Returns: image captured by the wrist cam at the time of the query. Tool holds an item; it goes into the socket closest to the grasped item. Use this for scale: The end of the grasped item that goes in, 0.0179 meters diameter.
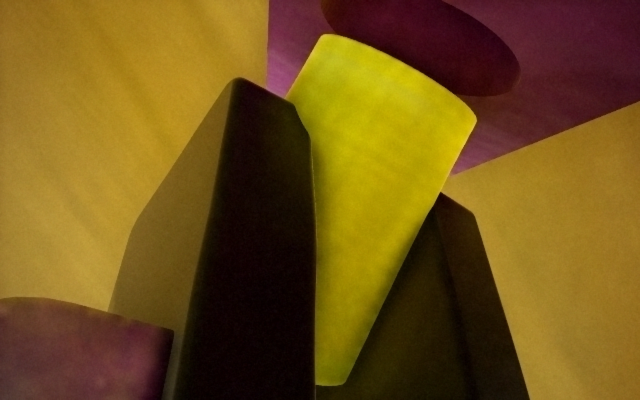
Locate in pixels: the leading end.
(398, 79)
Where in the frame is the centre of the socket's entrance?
(417, 44)
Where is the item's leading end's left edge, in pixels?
(320, 37)
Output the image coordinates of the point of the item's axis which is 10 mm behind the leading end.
(344, 176)
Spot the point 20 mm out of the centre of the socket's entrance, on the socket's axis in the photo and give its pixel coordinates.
(326, 246)
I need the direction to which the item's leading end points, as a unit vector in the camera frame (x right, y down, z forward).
[0.48, -0.87, -0.05]
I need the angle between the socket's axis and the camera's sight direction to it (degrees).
68 degrees
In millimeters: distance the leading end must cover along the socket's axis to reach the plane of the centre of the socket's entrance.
3.7 mm
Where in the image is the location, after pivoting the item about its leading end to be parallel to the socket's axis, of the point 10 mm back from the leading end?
(353, 179)
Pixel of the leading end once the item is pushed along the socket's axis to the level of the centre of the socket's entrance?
(414, 44)
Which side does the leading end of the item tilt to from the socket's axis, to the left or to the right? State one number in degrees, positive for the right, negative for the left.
5
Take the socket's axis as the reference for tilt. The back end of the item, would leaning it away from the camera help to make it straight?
No
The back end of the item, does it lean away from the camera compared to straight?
Yes
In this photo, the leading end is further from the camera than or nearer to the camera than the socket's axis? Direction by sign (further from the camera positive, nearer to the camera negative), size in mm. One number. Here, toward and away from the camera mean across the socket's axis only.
0.2
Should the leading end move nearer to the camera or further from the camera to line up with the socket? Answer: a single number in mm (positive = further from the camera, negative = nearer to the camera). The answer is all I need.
-0.2
